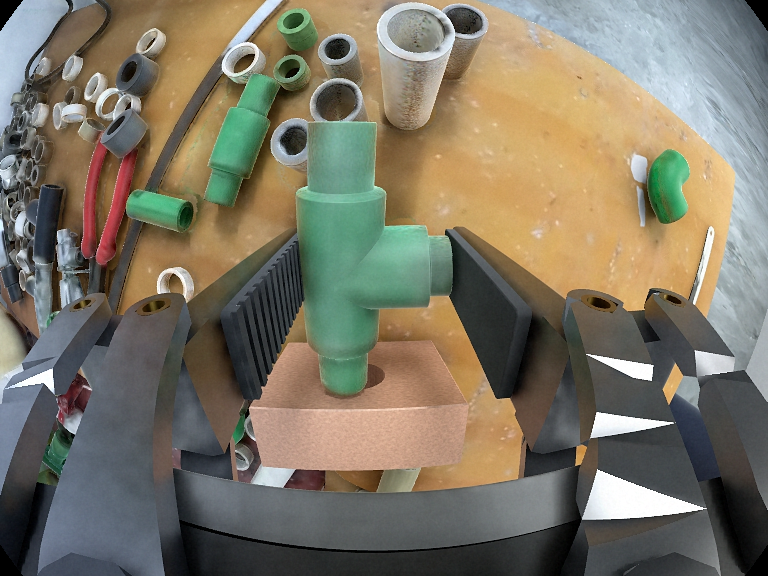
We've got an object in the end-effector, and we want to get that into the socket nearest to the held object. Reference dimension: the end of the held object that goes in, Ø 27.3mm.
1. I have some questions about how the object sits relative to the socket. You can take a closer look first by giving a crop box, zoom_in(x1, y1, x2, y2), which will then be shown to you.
zoom_in(180, 110, 530, 460)
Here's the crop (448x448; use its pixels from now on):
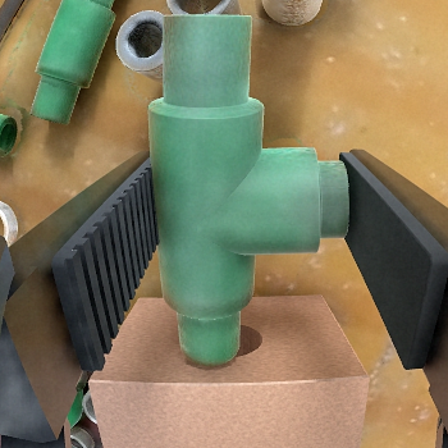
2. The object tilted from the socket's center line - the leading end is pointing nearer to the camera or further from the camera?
further
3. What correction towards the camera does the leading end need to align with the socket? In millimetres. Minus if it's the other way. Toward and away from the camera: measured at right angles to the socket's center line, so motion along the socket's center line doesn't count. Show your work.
Leading end at (209, 344), socket at (222, 339)
Gap along the axis ≈ 5.6 mm
Pushed straight in, it lands at (210, 359)
Its miss has a component of 19.2 px nearer to the camera
Scale that way ≈ 1.29 px/mm
Offset = 19.2 / 1.29 = 14.9 mm
Final answer: -14.9
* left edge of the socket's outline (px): (182, 340)
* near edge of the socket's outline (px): (224, 358)
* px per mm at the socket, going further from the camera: 1.2
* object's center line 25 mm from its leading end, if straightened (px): (206, 273)
